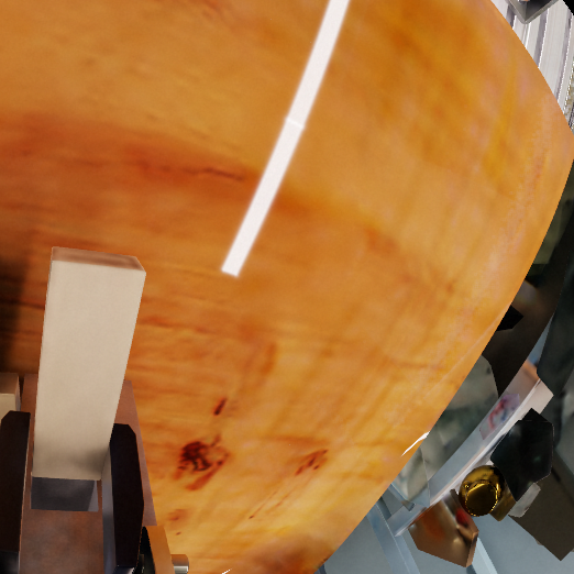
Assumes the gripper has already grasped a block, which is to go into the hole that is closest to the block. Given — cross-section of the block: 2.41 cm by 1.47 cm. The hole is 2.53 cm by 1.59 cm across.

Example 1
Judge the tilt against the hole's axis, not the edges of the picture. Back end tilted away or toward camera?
away
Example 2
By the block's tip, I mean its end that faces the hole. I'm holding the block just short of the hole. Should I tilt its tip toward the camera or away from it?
Away from the camera.
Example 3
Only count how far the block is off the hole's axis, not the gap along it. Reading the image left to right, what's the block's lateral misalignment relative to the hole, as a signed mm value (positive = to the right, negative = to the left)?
-1 mm
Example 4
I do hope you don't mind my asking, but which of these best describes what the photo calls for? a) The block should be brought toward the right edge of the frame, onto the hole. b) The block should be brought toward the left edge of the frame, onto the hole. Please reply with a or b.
a
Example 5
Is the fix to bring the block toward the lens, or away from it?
Toward the lens, 3 mm.
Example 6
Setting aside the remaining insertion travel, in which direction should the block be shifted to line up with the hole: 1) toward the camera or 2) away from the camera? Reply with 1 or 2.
1
